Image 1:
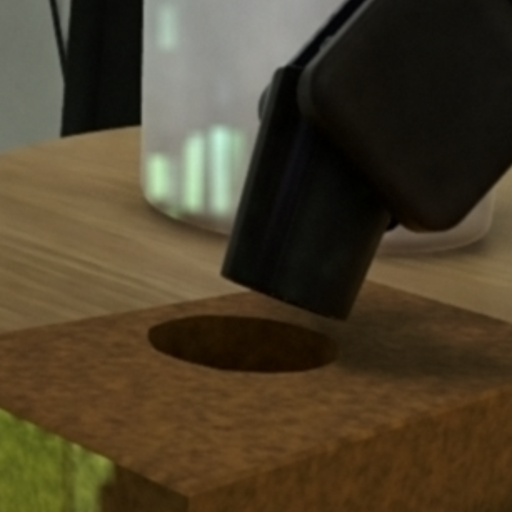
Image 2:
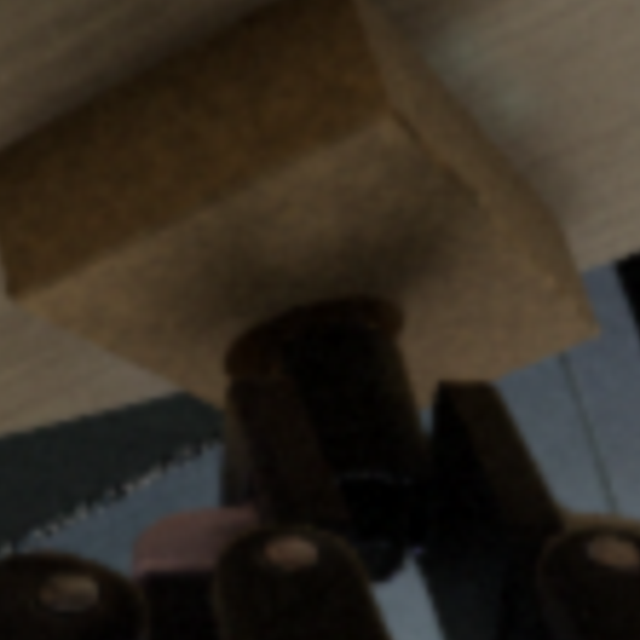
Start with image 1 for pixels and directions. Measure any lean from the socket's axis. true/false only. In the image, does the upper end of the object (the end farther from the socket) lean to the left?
false
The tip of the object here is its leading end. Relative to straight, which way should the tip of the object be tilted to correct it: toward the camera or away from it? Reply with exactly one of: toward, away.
away
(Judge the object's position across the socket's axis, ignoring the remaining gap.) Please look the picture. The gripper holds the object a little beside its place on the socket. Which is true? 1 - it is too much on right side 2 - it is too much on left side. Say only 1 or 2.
1
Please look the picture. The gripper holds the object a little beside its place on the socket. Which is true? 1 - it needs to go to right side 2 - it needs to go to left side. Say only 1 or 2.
2
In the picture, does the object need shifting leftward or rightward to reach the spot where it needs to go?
It needs shifting leftward.
